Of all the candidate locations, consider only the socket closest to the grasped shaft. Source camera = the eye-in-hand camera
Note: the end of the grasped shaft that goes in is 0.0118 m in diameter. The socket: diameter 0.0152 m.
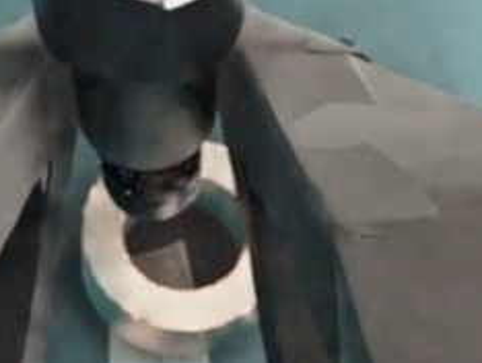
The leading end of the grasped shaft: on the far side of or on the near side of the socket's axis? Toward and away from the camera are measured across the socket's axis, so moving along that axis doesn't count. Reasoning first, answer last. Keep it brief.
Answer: Lower end at (153,180), socket at (184,231)
Gap along the axis ≈ 7.8 mm
Pushed straight in, it lands at (150,207)
Its miss has a component of 19.5 px to the far side
Scale that way ≈ 7.56 px/mm
Offset = 19.5 / 7.56 = 2.6 mm
So: Far side
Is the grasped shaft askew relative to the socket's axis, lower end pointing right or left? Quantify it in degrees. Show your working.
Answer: Lower end at (153,180)
30 mm back along its center line: (144,56)
If it were straight, that would be at (166,56)
The difference has a component of 21.6 px left
At about 10.03 px/mm, that's 21.6 / 10.03 = 2.2 mm
Its back end leans asin(2.2 / 30) = 4° that way, so its lower end points right
So: 4° right
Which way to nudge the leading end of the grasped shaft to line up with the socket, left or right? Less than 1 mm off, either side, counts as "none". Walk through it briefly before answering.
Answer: Lower end at (153,180), socket at (184,231)
Gap along the axis ≈ 7.8 mm
Pushed straight in, it lands at (150,207)
Its miss has a component of 37.1 px left
Scale that way ≈ 8.2 px/mm
Offset = 37.1 / 8.2 = 4.5 mm
So: Right
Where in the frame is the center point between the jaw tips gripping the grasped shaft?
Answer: (145,44)
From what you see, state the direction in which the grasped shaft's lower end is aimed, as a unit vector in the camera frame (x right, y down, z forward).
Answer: [0.01, 0.44, 0.90]
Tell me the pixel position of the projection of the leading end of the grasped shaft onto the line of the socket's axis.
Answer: (188,205)
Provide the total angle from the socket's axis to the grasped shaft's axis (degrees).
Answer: 4
